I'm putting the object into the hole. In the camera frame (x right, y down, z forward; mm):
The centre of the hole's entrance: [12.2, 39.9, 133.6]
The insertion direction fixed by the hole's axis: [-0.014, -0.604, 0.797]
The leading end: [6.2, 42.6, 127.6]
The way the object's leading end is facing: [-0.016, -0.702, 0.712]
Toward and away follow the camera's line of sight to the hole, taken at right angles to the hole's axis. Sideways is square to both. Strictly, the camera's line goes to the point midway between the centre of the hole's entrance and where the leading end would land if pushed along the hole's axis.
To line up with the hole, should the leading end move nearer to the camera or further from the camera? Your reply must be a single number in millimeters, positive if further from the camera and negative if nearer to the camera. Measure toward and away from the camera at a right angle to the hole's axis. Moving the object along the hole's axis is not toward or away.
2.0
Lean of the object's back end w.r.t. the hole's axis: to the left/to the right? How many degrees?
Left, 1 degree
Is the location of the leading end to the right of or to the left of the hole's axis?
Left
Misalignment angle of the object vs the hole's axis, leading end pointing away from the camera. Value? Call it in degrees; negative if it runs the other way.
-7
